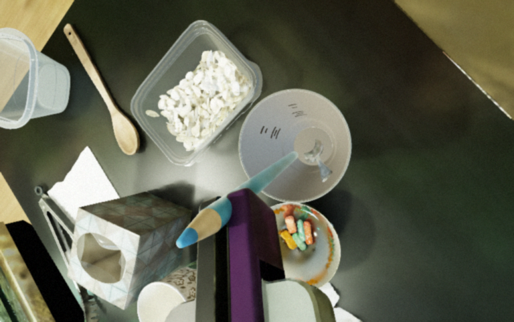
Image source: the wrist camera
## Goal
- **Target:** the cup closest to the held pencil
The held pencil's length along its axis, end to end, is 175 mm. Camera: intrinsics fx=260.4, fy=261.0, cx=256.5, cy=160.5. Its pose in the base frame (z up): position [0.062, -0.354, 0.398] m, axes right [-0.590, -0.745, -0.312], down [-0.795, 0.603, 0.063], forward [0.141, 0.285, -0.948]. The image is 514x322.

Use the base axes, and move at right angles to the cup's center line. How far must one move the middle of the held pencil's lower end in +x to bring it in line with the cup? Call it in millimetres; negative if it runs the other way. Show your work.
Move right ≈ -3.4 mm, along [-0.62, -0.78, 0.00]
Move down in the image ≈ -7.0 mm, along [-0.78, 0.62, 0.00]
x: -3.4 × -0.62 + -7.0 × -0.78 = 7.6 mm
Answer: 7.6
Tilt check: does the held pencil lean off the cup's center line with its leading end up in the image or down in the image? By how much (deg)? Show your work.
Leading end at (294, 155)
50 mm back along its center line: (283, 163)
If it were straight, that would be at (281, 158)
The difference has a component of 4.8 px down in the image
At about 1.5 px/mm, that's 4.8 / 1.5 = 3.2 mm
Its rear end leans asin(3.2 / 50) = 4° that way, so its leading end points up in the image
Answer: 4° up
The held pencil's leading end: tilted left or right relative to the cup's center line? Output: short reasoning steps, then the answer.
Leading end at (294, 155)
50 mm back along its center line: (283, 163)
If it were straight, that would be at (281, 158)
The difference has a component of 2.9 px right
At about 1.47 px/mm, that's 2.9 / 1.47 = 2.0 mm
Its rear end leans asin(2.0 / 50) = 2° that way, so its leading end points left
Answer: Left
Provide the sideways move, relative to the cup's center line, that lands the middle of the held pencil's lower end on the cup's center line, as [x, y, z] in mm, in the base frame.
[7.6, -1.7, 0.0]
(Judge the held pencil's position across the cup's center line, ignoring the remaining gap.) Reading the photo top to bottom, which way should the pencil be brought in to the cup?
Toward the top
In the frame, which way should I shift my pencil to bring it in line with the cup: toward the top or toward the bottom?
top
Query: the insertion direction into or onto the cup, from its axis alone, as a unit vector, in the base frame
[0.00, 0.00, -1.00]
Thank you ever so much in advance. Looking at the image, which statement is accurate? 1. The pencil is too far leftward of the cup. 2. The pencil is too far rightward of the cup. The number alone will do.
2
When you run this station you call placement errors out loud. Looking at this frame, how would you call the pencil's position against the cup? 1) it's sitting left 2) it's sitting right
2
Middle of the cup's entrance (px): (291, 146)
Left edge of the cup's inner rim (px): (240, 146)
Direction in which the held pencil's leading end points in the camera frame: [0.27, -0.13, 0.95]
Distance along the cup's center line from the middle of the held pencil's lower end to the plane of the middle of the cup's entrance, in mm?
Can't tell exactly when looking along the axis: about 0 to 10 mm. A side view would settle it.
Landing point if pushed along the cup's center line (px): (294, 154)
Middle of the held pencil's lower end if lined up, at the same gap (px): (290, 146)
